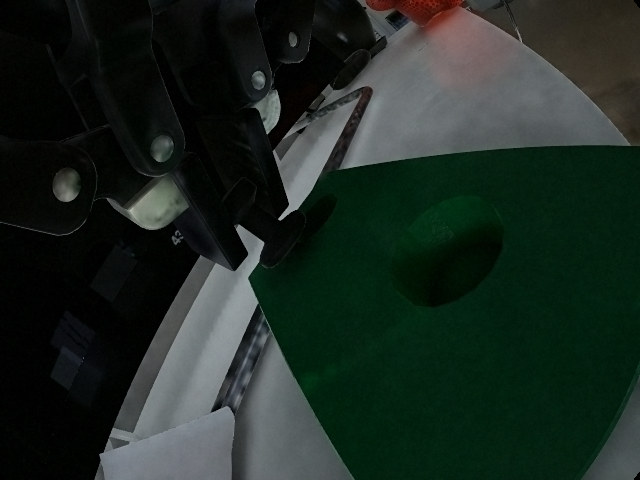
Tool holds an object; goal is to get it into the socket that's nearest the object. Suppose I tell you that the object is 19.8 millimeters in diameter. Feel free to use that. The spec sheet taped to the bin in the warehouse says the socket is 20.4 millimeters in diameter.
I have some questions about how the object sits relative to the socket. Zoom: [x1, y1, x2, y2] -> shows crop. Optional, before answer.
[130, 160, 350, 380]
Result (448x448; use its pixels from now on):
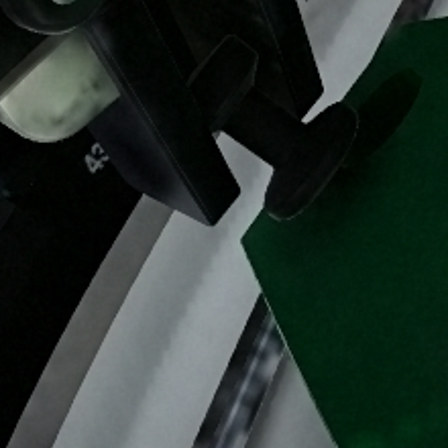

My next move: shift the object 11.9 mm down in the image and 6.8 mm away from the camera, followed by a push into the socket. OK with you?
Not yet. That move goes the wrong way. Tilt the object's tail end 2.2° towards the camera, pivoting on its leading end. Move the object 11.9 mm up in the image and 6.8 mm away from the camera. Then slide it straight in.
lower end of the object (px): [318, 166]
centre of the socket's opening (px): [377, 115]
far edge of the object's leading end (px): [308, 153]
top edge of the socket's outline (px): [416, 66]
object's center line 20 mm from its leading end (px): [208, 86]
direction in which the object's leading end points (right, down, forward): [0.75, 0.56, 0.35]
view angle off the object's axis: 74.8°
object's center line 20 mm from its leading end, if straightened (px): [209, 84]
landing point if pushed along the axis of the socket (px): [342, 184]
